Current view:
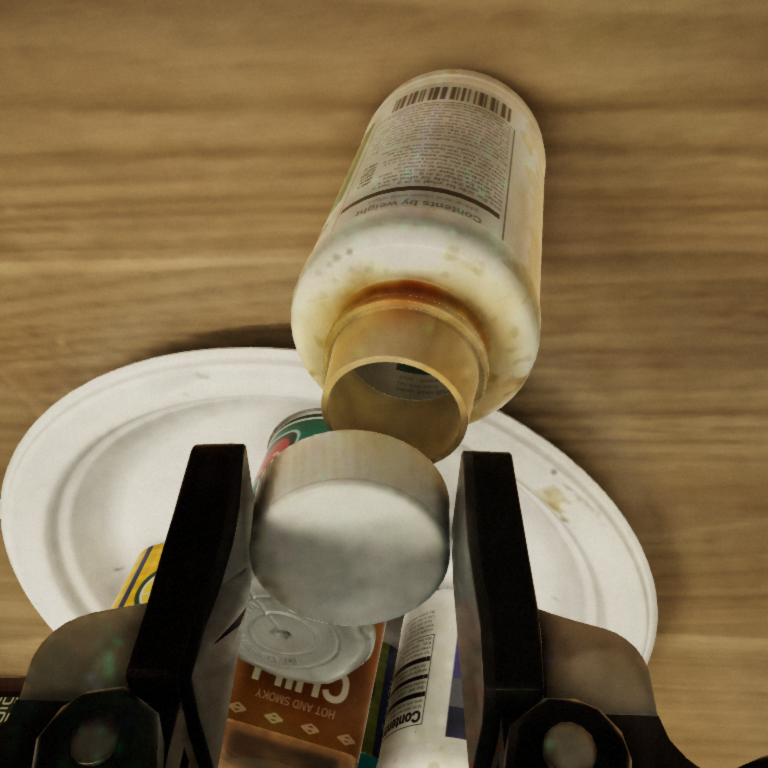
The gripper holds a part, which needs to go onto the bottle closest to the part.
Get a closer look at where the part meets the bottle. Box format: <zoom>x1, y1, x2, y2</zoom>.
<zoom>240, 260, 640, 660</zoom>
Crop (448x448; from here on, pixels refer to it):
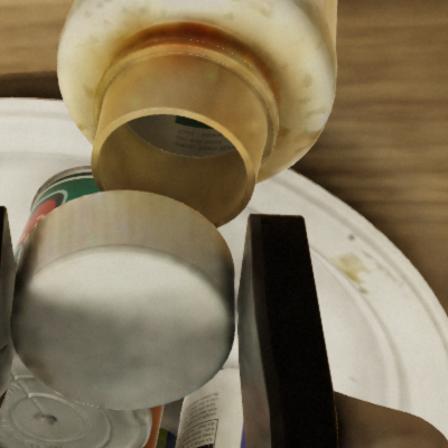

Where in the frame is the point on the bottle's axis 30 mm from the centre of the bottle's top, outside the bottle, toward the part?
(128, 352)

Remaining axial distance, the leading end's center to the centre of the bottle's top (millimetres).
12 mm

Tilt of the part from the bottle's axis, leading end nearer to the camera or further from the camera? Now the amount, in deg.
7.7° further

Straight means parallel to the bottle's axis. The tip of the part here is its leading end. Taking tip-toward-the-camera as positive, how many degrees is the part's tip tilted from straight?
-7.7 degrees

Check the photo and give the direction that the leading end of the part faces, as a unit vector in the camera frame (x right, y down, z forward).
[0.00, -0.54, 0.84]

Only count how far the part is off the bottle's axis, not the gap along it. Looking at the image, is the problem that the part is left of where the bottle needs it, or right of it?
It's left of it.

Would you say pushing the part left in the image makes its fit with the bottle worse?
Yes

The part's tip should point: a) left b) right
b

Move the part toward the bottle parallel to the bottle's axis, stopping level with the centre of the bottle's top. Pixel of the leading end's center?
(142, 210)

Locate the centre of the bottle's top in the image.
(171, 174)

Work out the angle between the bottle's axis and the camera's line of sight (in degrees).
41.7

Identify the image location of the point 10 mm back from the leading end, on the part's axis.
(123, 329)

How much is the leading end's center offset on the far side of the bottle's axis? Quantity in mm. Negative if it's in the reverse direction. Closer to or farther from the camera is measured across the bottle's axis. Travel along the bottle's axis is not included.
8

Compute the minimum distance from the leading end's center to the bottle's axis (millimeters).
8
